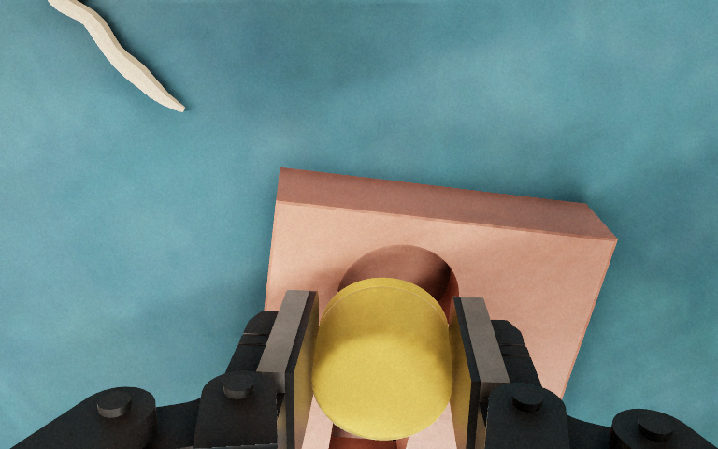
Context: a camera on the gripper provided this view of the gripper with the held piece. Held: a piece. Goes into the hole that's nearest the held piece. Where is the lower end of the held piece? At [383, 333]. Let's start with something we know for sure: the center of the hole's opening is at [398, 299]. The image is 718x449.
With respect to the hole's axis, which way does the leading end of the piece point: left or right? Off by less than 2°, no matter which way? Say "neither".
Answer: Right

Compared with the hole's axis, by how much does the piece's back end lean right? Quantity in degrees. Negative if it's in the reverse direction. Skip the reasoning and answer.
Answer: -7

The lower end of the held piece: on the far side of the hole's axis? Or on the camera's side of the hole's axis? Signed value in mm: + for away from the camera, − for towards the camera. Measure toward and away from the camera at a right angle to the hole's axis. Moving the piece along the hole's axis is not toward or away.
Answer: -1.4

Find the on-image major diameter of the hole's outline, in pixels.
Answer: 123 px

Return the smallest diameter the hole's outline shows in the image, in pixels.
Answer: 104 px

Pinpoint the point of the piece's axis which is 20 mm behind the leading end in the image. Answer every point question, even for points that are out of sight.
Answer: [381, 389]

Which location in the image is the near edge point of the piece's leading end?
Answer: [372, 278]

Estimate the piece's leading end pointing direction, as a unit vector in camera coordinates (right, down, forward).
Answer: [0.05, -0.43, 0.90]

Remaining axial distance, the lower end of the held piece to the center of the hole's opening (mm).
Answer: 15.6 mm

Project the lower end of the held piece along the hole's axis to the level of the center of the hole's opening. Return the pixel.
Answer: [377, 298]

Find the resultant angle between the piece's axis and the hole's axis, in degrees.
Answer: 7°
